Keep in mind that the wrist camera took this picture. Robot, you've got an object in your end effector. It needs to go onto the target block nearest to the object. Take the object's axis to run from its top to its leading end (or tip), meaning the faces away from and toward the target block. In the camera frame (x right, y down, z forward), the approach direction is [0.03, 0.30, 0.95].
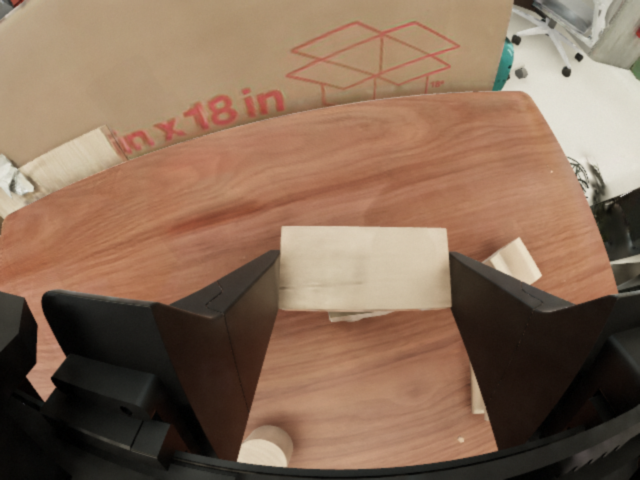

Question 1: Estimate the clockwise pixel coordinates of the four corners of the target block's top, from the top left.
[319, 245], [393, 235], [406, 307], [329, 319]

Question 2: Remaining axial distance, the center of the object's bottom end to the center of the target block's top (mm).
Can't tell exactly from nearly end-on: about 0 to 4 mm. A side view would settle it.

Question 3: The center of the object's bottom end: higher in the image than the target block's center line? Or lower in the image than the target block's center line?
higher

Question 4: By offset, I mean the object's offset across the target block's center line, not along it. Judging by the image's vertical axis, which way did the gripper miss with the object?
Up

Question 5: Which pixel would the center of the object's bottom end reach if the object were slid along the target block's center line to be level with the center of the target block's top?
[362, 274]

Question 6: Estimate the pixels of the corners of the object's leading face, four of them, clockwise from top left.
[286, 236], [434, 238], [438, 309], [283, 310]

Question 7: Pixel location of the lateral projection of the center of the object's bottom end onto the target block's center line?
[363, 275]

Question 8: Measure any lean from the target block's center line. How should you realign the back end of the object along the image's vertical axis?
Tilt it up

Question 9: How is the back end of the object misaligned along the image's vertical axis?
Tilted down

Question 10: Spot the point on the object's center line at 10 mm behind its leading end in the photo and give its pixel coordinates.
[366, 269]

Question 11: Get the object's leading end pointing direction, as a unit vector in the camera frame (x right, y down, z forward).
[0.03, 0.26, 0.96]

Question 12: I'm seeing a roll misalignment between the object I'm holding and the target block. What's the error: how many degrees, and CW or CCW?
8.3° CW

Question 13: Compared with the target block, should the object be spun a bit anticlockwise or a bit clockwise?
anticlockwise

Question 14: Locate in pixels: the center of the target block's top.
[362, 276]

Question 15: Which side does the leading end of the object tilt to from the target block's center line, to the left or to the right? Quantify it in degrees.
right, 0.2 degrees

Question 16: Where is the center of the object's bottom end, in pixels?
[363, 273]
